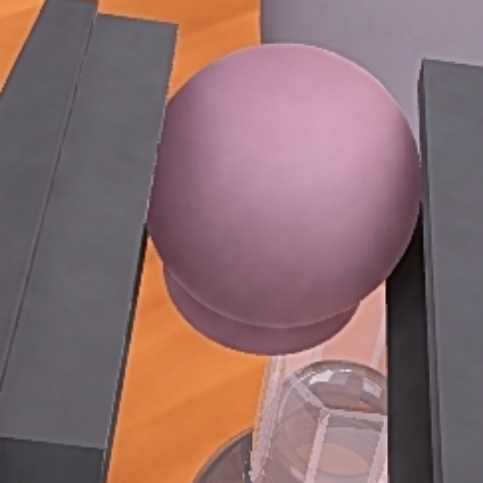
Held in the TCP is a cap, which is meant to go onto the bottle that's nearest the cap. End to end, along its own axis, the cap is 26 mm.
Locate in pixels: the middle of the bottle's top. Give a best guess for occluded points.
(360, 348)
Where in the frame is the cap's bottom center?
(264, 271)
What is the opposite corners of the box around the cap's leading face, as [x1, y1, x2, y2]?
[162, 191, 364, 357]
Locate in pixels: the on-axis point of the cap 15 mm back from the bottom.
(284, 169)
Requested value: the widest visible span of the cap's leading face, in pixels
203
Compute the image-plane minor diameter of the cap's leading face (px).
164
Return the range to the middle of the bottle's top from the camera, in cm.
20.0 cm
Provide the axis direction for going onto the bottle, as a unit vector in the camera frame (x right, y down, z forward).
[-0.17, 0.75, 0.64]
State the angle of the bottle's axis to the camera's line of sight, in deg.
36
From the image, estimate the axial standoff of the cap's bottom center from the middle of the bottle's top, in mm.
13.6
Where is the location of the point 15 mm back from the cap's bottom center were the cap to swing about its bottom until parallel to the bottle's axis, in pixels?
(283, 167)
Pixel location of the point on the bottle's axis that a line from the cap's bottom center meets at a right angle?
(381, 265)
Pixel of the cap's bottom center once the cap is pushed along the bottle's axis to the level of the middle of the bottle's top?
(248, 355)
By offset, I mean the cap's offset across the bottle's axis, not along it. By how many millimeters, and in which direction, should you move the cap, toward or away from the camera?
3.7 mm away from the camera
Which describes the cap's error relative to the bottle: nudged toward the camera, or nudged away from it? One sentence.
It's nudged toward the camera.
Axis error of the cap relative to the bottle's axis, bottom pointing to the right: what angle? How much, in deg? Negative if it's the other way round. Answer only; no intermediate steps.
-1
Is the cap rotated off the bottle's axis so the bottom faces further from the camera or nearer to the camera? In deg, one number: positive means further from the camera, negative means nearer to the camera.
1
